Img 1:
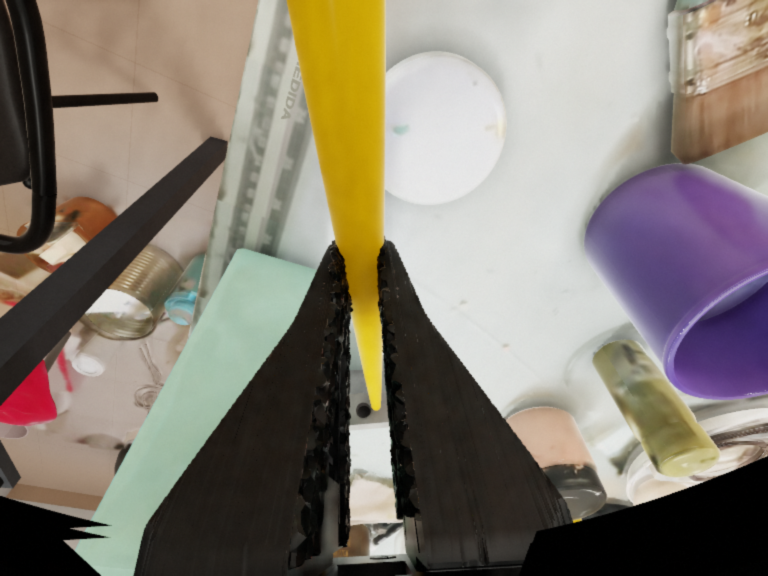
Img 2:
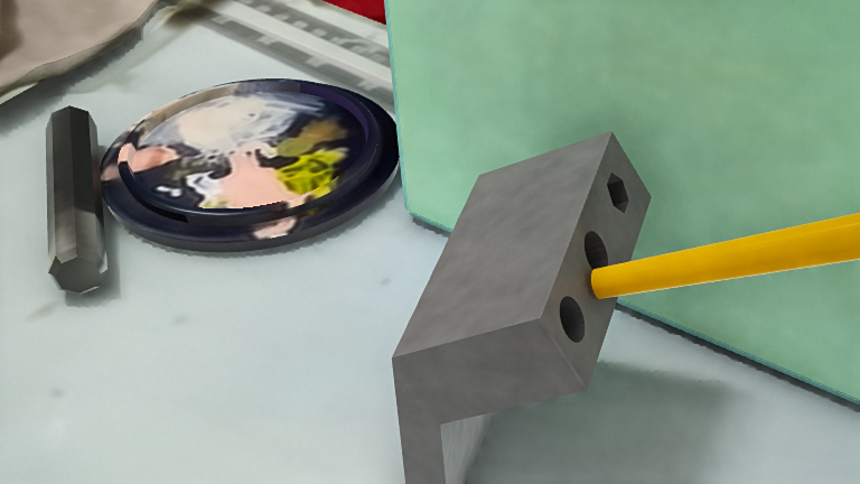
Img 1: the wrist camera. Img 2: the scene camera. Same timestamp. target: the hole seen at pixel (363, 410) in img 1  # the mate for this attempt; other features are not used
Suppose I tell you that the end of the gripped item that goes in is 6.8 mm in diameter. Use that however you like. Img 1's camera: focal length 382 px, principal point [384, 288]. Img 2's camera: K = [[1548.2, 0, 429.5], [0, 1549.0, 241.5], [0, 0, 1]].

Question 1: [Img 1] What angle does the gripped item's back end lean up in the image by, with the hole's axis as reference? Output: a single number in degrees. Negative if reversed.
+6.2

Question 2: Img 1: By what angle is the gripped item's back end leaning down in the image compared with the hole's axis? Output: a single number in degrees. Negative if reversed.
-6.2

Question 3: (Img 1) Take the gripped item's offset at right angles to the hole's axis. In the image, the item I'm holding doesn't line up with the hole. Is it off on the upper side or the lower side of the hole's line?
upper

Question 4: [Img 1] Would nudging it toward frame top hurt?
Yes
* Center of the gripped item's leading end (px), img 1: [376, 405]
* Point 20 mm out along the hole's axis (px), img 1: [362, 405]
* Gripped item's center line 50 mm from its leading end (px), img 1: [373, 381]
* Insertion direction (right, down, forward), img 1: [-0.02, 0.42, 0.91]
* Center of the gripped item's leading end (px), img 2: [597, 283]
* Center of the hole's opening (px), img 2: [596, 253]
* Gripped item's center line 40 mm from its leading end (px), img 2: [785, 249]
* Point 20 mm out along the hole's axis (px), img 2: [681, 228]
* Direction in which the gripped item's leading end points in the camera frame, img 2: [-0.86, 0.18, 0.48]
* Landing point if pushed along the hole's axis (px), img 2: [591, 285]
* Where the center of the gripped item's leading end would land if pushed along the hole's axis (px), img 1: [376, 405]
